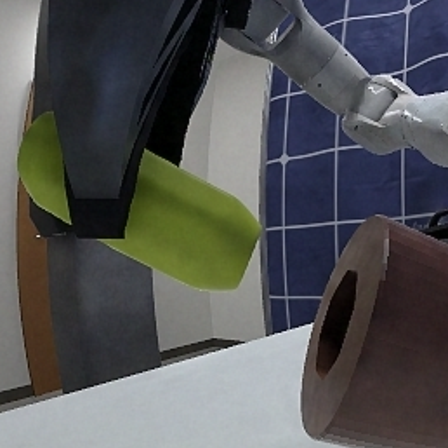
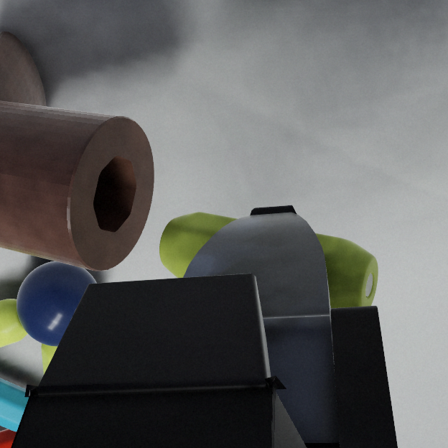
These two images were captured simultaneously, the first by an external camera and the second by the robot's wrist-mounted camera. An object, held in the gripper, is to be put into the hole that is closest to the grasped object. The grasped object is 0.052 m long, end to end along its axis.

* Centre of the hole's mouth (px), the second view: [115, 194]
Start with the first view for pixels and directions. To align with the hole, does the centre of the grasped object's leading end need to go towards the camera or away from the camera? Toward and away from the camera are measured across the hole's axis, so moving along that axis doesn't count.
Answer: Towards
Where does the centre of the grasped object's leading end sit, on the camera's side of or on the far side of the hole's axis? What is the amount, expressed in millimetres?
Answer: 8.1 mm to the far side
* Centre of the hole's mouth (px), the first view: [334, 322]
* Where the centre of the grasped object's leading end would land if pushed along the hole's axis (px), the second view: [112, 229]
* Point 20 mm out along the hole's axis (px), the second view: [181, 206]
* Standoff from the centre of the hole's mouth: 18.6 mm
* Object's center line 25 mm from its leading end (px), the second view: [259, 261]
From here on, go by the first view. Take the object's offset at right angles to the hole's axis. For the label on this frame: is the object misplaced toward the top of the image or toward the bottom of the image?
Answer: Top
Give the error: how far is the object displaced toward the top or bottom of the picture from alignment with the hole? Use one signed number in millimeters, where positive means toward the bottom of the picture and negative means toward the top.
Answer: -5.5 mm
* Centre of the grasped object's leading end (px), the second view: [172, 242]
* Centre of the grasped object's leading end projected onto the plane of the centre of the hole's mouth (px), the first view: [335, 292]
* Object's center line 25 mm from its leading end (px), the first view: [137, 203]
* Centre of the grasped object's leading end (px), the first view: [249, 258]
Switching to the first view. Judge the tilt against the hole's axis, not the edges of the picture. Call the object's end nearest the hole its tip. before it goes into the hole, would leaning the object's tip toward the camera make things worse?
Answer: no
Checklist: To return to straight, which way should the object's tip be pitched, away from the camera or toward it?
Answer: The tip should be pitched 3° toward the camera.
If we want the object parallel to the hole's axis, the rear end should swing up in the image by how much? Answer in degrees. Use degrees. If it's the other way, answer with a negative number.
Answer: -3
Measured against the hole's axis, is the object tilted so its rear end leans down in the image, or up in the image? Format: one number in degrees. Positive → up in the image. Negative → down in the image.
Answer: 3
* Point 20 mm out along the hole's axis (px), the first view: [231, 284]
